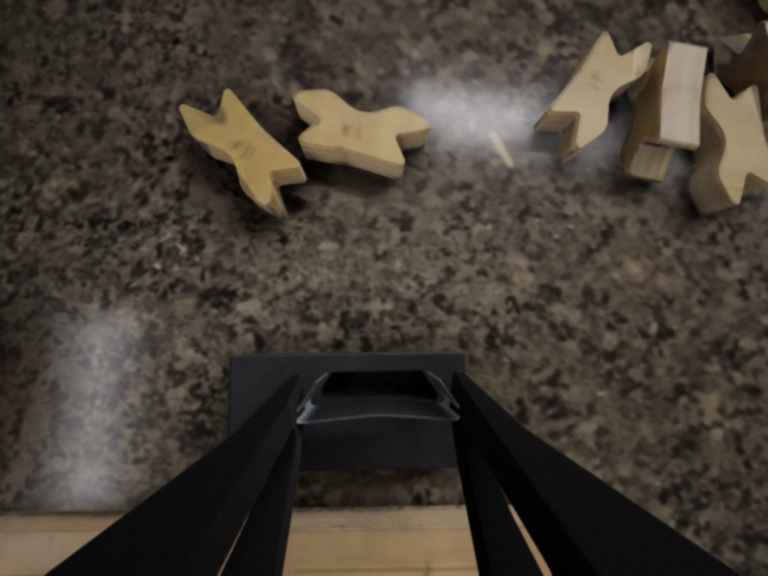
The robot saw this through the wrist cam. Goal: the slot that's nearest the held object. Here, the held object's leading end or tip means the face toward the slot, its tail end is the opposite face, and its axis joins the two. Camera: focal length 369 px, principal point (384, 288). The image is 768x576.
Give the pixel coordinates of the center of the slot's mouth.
(377, 386)

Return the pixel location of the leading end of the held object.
(377, 389)

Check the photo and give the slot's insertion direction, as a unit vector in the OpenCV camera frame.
[-0.03, 0.10, 0.99]

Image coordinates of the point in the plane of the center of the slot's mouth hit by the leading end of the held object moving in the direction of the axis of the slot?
(377, 380)

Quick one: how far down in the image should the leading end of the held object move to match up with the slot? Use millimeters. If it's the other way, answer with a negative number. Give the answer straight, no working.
2.5

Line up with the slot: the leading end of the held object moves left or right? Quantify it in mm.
0.1 mm right
